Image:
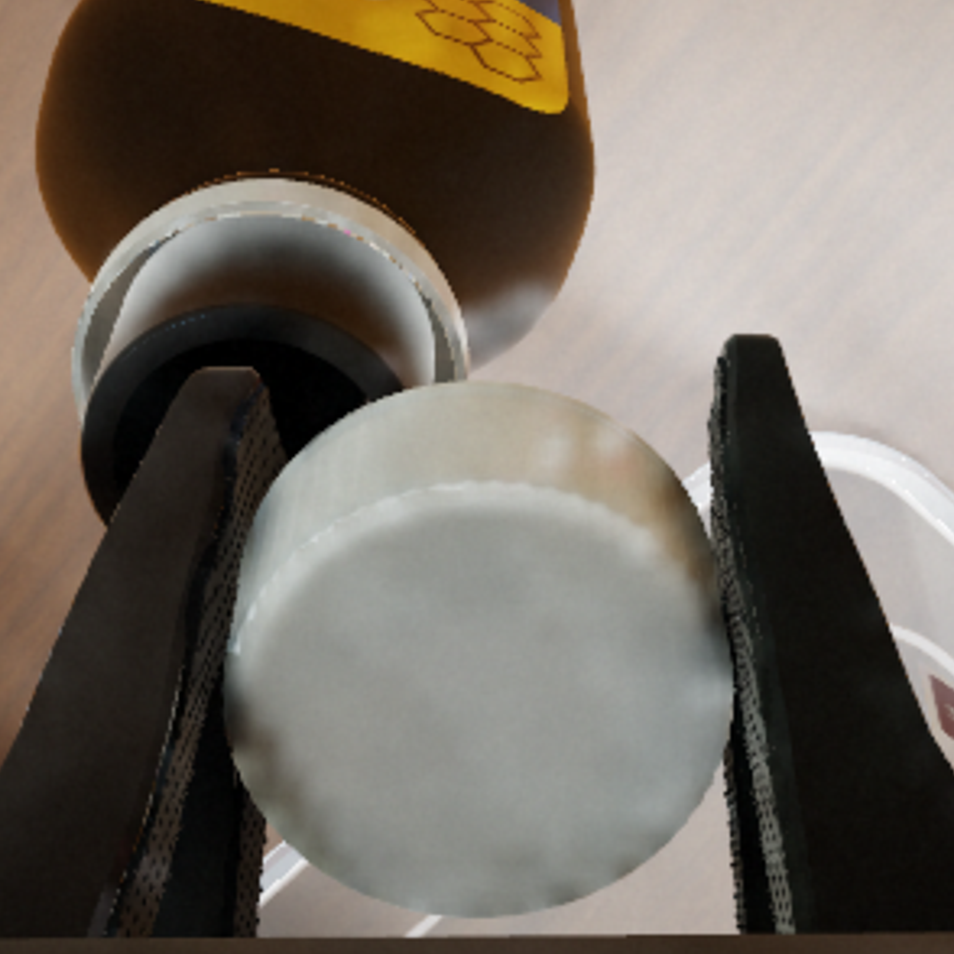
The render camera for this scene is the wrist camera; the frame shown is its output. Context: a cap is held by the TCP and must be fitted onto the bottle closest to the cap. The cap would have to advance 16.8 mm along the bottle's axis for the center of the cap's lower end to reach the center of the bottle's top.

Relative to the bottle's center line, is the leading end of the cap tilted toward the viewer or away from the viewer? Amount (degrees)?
away, 4°
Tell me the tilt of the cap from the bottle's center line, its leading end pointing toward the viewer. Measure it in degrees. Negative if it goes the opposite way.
-4
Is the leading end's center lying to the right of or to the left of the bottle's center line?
right
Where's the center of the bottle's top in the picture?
(252, 464)
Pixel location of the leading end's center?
(478, 599)
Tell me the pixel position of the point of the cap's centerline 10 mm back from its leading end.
(478, 679)
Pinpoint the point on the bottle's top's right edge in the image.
(428, 484)
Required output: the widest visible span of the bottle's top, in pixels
352 px
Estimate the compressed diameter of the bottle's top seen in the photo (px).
304 px
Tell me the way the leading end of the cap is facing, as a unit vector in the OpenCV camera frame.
[-0.02, -0.36, 0.93]
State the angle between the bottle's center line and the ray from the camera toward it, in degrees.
30°
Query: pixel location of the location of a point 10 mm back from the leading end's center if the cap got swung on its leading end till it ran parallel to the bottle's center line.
(476, 689)
